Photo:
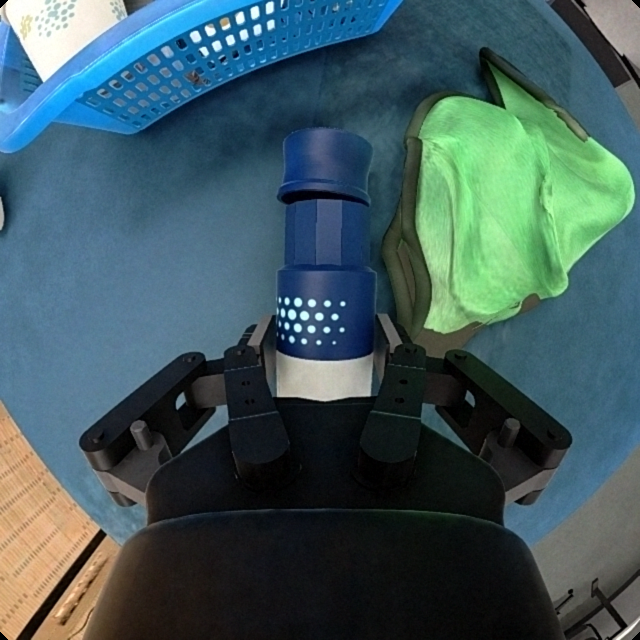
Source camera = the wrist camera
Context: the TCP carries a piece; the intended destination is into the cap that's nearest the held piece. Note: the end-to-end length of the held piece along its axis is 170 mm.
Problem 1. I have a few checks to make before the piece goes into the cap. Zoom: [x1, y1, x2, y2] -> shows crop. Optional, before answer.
[160, 110, 520, 470]
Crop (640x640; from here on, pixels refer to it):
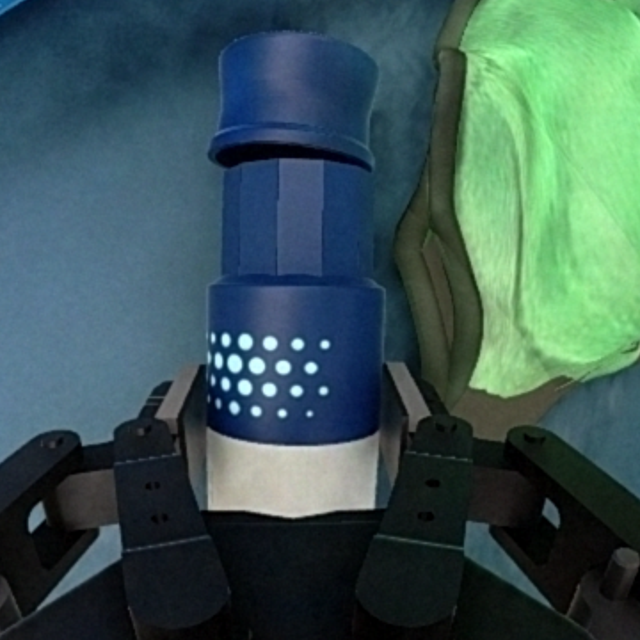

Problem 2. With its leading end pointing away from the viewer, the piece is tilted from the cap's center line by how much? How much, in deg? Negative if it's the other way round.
0

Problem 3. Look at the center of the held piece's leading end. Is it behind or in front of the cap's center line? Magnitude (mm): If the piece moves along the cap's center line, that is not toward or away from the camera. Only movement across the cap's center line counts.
Hard to tell from this view: probably between 12.0 mm in front and 2.0 mm in front. I'd look again from closer, or from another side.

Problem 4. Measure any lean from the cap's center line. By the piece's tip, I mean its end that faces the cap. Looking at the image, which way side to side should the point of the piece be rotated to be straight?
Right

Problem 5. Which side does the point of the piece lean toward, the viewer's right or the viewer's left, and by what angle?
The viewer's left, 4°
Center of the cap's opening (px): [289, 164]
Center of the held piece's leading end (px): [298, 175]
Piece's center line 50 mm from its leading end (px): [294, 355]
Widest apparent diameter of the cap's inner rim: 151 px
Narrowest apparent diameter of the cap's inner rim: 34 px
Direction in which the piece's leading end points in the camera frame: [0.02, -0.99, -0.15]
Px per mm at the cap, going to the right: 3.5
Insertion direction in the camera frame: [0.10, -0.98, -0.14]
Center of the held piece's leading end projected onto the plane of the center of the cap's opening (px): [299, 161]
